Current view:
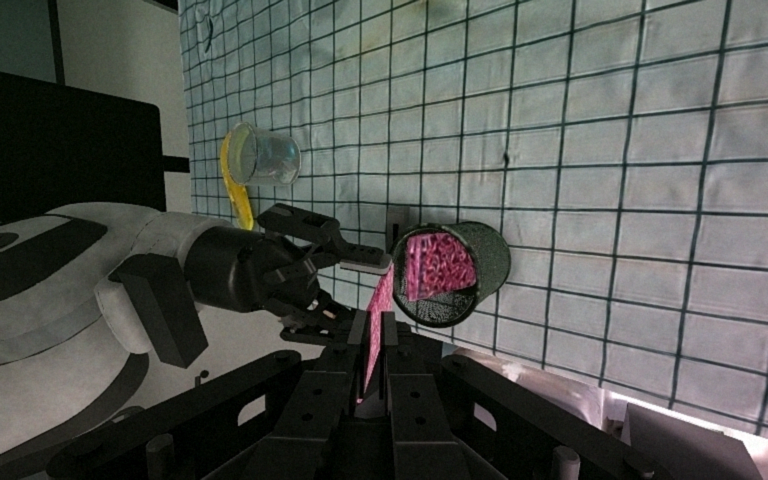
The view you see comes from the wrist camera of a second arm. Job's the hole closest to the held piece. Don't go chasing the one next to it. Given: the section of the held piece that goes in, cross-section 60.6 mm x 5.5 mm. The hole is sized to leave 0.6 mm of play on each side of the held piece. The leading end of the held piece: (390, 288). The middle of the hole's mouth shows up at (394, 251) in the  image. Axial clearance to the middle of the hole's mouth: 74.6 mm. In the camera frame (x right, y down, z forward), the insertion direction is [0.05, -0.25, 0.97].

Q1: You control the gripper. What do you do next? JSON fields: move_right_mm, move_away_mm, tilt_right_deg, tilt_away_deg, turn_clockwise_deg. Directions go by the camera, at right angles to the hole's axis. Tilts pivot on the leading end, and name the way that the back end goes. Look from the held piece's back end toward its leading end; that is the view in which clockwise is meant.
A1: {"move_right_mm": 2.6, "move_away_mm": -11.9, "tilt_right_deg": 11, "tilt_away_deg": -15, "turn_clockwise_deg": -3}

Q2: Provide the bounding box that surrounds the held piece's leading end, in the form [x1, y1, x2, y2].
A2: [386, 261, 393, 313]

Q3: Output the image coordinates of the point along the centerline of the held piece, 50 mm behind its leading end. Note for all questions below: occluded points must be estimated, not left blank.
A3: (374, 329)

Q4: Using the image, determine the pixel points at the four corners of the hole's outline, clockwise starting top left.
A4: (392, 223), (398, 223), (397, 277), (391, 277)

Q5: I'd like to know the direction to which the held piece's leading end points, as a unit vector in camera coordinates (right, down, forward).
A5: [0.25, -0.47, 0.84]

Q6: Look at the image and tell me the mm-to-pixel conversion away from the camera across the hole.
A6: 0.9

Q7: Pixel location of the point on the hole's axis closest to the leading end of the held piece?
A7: (393, 276)

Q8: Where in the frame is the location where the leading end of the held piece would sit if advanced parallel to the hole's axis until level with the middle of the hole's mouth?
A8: (392, 261)
